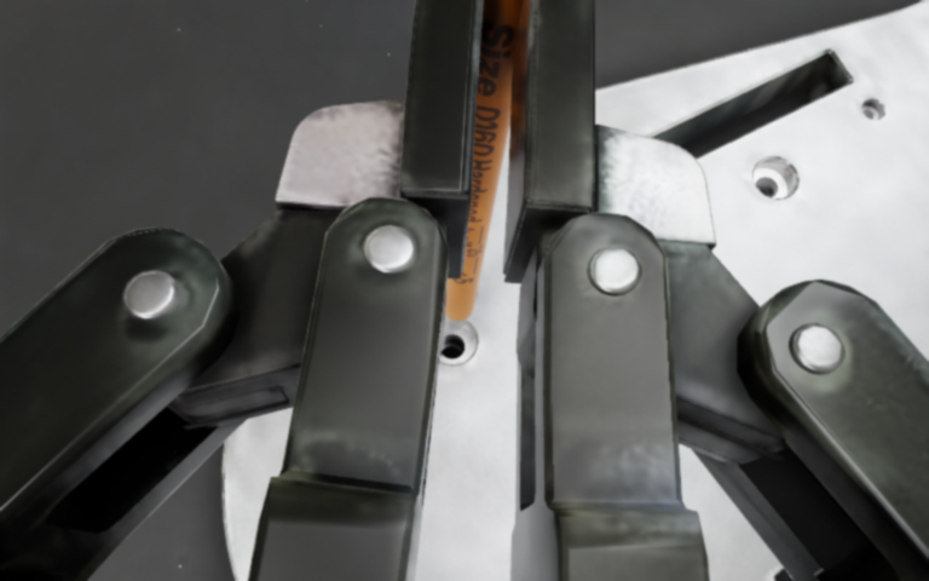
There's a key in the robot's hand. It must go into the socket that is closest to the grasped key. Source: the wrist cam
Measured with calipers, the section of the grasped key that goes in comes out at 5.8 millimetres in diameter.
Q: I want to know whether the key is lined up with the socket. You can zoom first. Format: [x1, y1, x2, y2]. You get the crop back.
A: [390, 250, 520, 380]
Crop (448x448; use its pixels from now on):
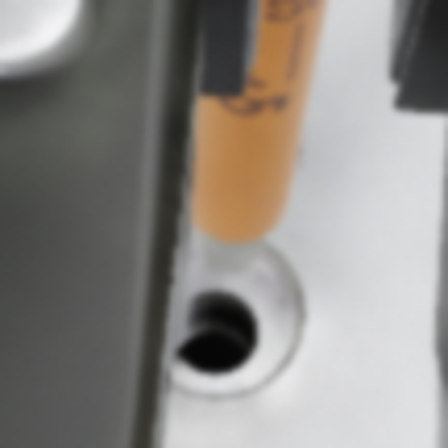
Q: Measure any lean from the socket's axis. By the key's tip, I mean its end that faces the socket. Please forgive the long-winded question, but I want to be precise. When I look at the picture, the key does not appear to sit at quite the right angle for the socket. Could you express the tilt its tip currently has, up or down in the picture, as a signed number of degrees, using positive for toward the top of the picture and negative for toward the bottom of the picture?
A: -5°
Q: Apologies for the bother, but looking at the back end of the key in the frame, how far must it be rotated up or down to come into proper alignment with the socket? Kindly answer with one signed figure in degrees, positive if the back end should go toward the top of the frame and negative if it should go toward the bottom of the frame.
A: -5°
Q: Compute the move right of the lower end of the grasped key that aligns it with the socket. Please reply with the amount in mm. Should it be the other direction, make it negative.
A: -0.6
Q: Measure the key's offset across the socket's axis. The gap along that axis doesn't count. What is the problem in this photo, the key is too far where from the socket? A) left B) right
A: B
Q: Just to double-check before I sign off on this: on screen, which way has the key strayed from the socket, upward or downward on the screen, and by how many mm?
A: Upward, 4.5 mm
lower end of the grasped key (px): (227, 248)
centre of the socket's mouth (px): (217, 312)
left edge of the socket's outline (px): (136, 311)
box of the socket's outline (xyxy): [137, 233, 297, 392]
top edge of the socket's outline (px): (218, 233)
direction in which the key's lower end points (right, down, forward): [-0.06, 0.38, 0.92]
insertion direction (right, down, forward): [-0.04, 0.29, 0.96]
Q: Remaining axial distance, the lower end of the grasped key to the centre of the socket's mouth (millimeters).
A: Unclear when looking along the axis: probably 0 to 12 mm. A look from the side would help.
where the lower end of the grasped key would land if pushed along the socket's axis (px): (226, 253)
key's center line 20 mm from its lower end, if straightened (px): (235, 170)
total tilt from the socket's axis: 5 deg
